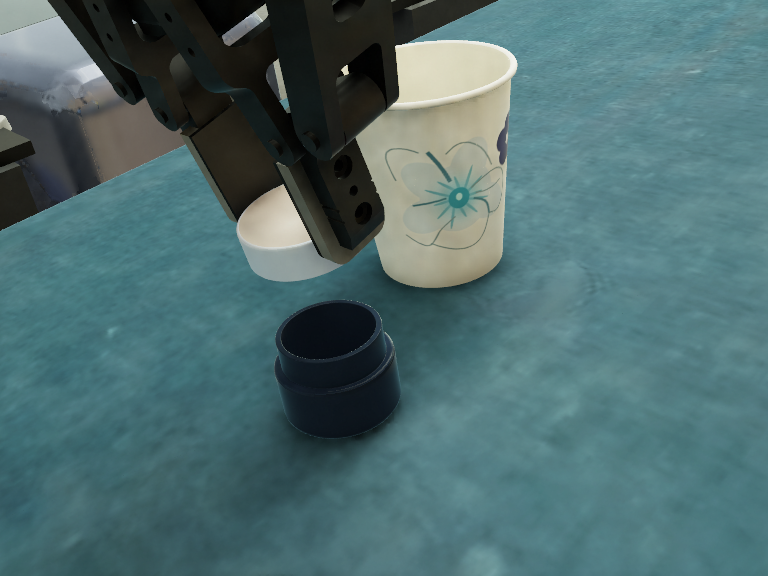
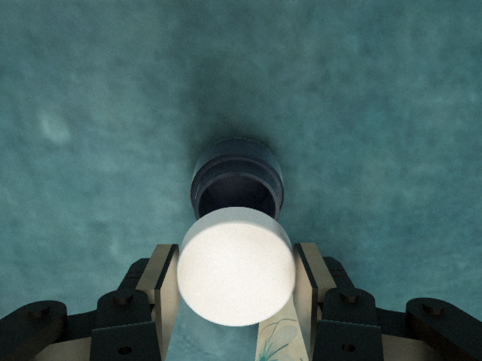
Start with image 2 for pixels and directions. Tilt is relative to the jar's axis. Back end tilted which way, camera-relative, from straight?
Toward the camera.
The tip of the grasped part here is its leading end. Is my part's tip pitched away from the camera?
Yes.
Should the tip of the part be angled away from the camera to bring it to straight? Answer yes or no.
no
